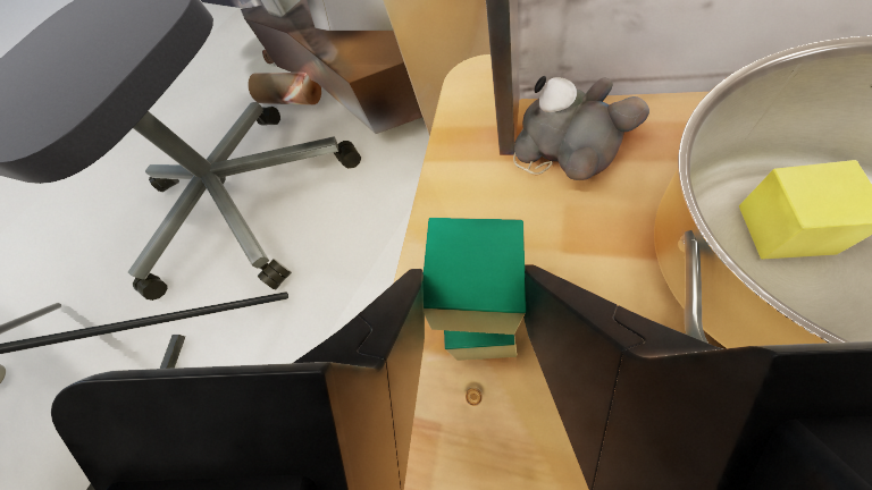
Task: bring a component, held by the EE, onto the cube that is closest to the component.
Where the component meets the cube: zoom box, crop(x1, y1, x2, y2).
crop(410, 230, 570, 390)
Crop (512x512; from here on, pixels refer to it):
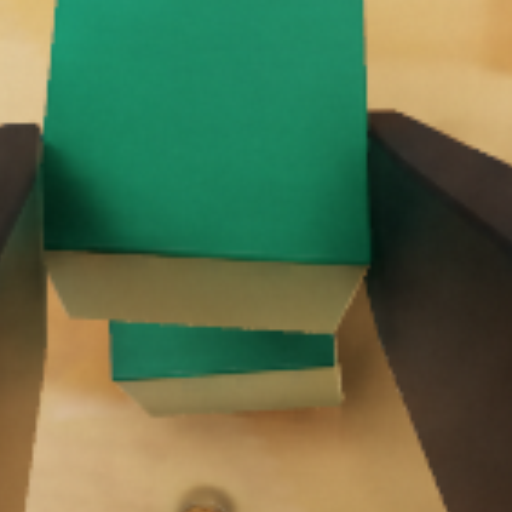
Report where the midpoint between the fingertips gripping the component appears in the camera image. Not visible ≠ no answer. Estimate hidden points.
x=173, y=170
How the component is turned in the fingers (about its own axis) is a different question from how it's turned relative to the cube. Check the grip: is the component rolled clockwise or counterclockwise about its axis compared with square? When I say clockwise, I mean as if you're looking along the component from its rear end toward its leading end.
clockwise
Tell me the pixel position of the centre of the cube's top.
x=212, y=262
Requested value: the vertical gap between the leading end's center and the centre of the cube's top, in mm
26
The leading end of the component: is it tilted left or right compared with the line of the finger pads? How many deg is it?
5° right
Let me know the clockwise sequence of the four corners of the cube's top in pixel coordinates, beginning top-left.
x=103, y=170, x=312, y=149, x=337, y=368, x=108, y=382
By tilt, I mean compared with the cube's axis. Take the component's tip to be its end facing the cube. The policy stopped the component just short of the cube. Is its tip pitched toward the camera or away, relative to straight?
Its tip is pitched away from the camera.
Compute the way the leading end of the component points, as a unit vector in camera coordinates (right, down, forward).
[0.09, 0.43, 0.90]
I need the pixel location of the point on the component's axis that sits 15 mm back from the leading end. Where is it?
x=203, y=152
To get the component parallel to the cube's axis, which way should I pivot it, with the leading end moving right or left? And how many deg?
7° right
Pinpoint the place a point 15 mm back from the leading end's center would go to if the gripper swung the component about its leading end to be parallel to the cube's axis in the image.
x=184, y=150
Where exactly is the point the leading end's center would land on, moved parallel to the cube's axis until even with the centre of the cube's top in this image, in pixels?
x=230, y=263
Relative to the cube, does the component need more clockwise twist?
No.
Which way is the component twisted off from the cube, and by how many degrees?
Clockwise, 6°
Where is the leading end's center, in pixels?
x=203, y=198
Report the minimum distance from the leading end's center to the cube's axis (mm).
2
